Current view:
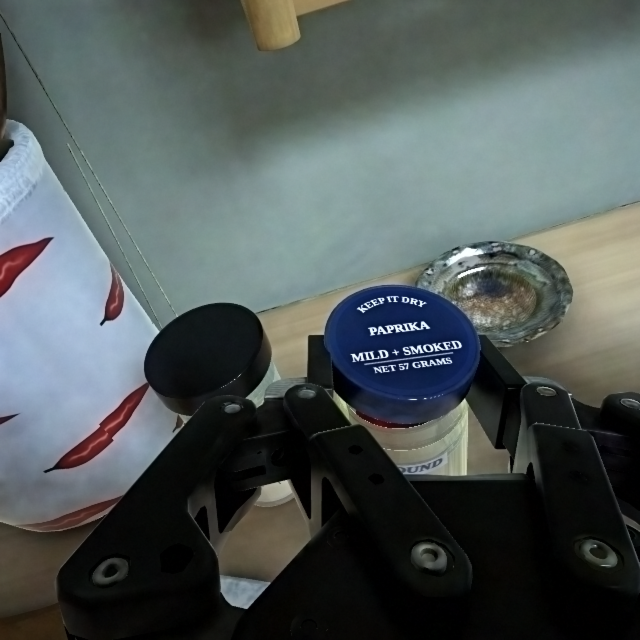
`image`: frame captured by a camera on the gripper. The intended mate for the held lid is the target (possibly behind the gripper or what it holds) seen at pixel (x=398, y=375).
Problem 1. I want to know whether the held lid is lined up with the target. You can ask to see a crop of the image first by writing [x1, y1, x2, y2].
[300, 220, 540, 460]
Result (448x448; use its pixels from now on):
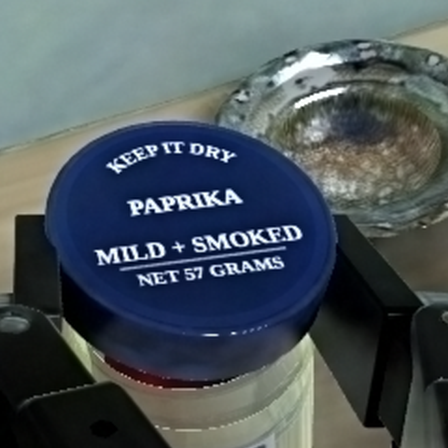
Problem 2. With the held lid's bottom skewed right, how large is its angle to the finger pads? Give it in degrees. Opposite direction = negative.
+1
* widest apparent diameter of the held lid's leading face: 283 px
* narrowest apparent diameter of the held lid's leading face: 213 px
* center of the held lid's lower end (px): [180, 261]
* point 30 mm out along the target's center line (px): [167, 181]
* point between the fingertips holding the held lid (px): [174, 255]
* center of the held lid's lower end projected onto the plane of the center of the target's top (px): [184, 286]
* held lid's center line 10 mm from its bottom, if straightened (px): [175, 225]
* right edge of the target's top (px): [309, 274]
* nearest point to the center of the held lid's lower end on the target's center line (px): [180, 265]
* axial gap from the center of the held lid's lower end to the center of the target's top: 7.7 mm
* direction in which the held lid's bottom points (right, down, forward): [-0.01, 0.69, 0.72]
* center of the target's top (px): [184, 290]
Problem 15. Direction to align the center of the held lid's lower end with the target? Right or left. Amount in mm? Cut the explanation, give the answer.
0.2 mm left
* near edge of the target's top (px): [200, 398]
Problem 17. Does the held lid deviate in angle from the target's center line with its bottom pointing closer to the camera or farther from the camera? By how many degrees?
0°
